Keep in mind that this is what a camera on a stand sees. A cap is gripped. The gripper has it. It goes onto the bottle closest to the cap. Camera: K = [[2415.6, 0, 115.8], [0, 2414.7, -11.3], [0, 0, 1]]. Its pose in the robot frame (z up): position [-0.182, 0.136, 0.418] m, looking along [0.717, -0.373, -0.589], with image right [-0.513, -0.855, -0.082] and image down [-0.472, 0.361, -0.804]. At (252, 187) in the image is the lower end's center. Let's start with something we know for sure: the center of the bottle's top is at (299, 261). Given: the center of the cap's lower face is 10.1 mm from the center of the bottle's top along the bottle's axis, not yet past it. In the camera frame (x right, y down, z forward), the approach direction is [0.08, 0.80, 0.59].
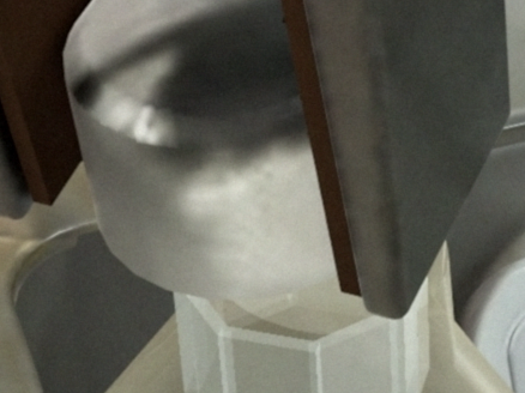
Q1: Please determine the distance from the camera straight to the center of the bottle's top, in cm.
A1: 23.6 cm
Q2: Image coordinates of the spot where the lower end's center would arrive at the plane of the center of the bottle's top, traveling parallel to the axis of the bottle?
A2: (257, 266)
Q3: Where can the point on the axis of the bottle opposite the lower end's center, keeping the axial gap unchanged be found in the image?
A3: (295, 182)
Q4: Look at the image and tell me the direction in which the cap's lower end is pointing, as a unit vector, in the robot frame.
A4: [-0.03, -0.07, -1.00]
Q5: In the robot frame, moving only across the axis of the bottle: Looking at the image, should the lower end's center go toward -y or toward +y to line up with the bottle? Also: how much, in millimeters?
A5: -y, 4 mm
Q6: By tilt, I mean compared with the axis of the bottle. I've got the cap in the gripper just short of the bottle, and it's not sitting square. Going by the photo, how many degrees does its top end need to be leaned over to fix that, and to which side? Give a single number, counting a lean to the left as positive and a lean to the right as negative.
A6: -4°
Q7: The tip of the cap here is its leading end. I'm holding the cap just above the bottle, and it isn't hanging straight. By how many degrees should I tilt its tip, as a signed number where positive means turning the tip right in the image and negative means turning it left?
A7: -4°
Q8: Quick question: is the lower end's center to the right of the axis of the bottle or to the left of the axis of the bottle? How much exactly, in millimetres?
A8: left, 4 mm
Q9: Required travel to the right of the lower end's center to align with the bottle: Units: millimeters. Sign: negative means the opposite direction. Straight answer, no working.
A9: 4
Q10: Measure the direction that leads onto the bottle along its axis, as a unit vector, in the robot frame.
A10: [0.00, 0.00, -1.00]
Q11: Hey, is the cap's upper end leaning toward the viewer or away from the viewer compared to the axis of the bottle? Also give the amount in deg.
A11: toward, 1 degree
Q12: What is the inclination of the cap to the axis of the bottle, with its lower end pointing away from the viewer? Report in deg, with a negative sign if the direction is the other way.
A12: 1
